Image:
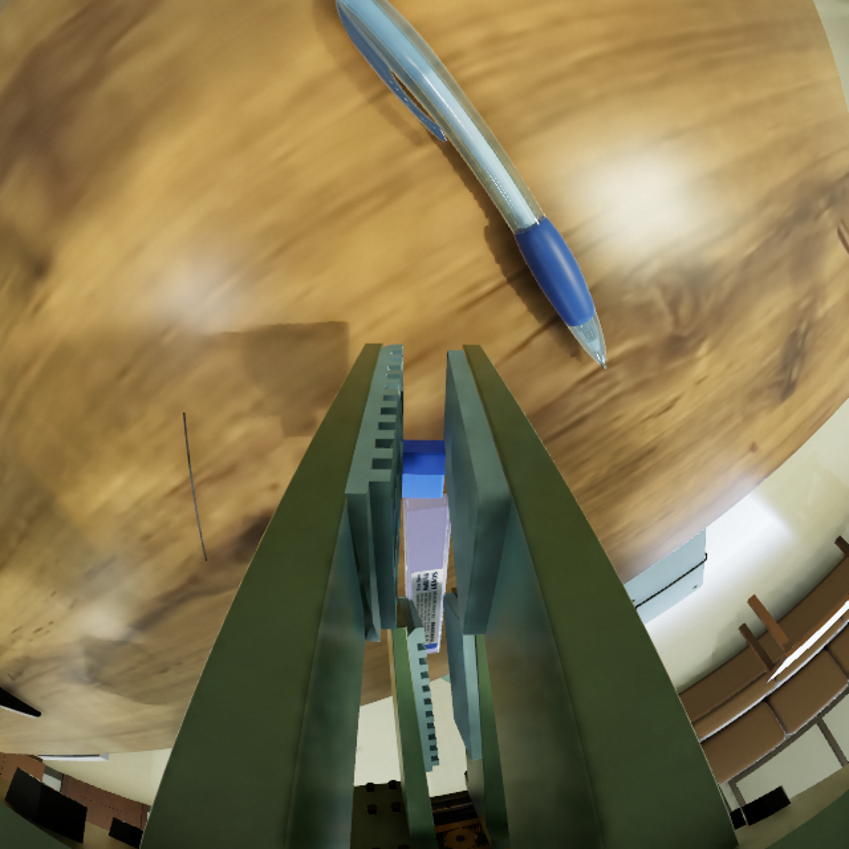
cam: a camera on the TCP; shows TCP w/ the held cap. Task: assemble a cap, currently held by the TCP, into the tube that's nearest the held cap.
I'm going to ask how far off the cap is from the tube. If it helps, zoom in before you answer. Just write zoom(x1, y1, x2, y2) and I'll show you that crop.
zoom(360, 420, 500, 560)
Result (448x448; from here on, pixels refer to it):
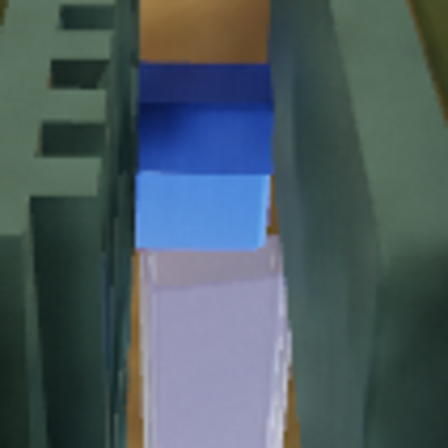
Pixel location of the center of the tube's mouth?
[217, 263]
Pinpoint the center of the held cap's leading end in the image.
[195, 234]
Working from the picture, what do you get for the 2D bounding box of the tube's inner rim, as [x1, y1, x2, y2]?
[146, 238, 289, 289]
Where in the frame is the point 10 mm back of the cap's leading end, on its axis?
[197, 117]
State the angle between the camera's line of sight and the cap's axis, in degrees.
47
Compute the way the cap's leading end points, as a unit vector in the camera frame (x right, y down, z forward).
[-0.02, 0.83, 0.56]
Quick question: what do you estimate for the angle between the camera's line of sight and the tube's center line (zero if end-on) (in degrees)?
48
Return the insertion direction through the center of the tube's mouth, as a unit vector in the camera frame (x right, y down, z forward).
[-0.01, 0.85, 0.52]
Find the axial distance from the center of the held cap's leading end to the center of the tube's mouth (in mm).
4.2
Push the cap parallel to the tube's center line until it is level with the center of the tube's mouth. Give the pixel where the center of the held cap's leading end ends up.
[195, 279]
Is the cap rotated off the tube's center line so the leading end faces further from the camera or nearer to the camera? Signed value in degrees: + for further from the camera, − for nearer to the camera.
3
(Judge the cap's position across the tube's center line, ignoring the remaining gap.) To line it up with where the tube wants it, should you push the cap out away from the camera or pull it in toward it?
Push out
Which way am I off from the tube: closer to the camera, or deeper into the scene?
Closer to the camera.
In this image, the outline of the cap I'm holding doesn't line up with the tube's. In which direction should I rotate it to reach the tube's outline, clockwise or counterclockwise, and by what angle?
Counterclockwise, 10°.
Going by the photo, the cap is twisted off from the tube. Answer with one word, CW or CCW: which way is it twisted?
CW
